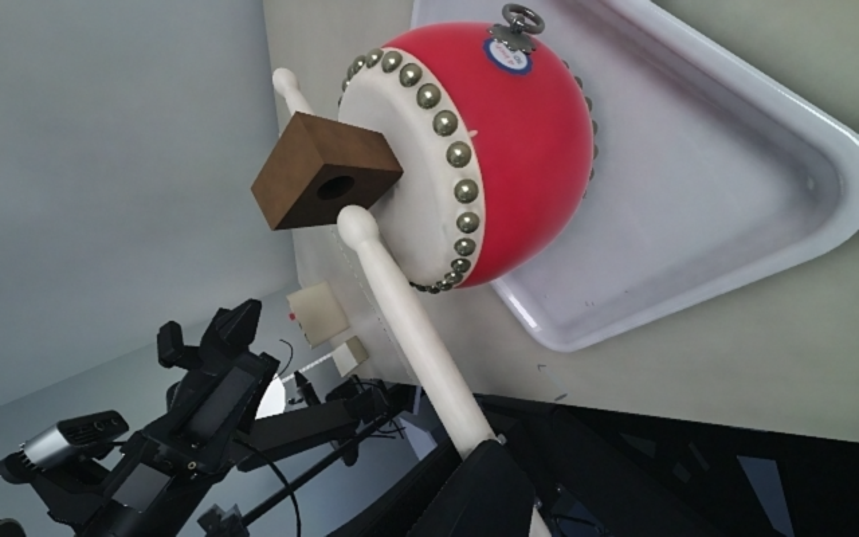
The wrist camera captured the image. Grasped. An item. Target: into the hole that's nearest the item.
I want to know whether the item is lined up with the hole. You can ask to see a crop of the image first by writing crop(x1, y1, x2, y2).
crop(240, 110, 440, 310)
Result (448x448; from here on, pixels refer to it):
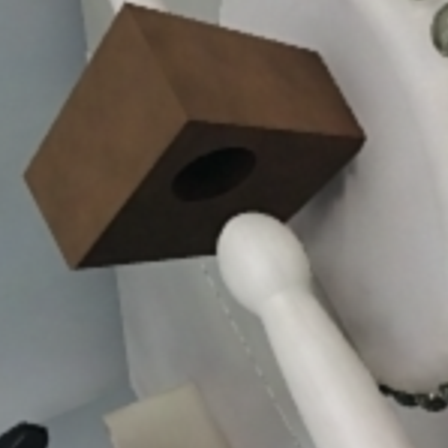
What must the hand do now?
Move the item 5.0 mm towards the camera. Then slide it straight in.
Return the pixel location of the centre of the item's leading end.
[238, 218]
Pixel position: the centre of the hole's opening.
[214, 175]
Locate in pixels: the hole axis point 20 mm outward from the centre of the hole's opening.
[269, 277]
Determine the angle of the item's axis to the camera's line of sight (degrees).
66°
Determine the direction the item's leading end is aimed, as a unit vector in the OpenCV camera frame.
[-0.49, -0.86, 0.11]
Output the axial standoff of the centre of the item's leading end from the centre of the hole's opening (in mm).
6.5 mm
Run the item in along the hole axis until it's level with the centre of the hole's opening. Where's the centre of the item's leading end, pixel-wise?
[221, 187]
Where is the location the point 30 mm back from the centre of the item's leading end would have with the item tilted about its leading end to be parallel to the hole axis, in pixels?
[318, 367]
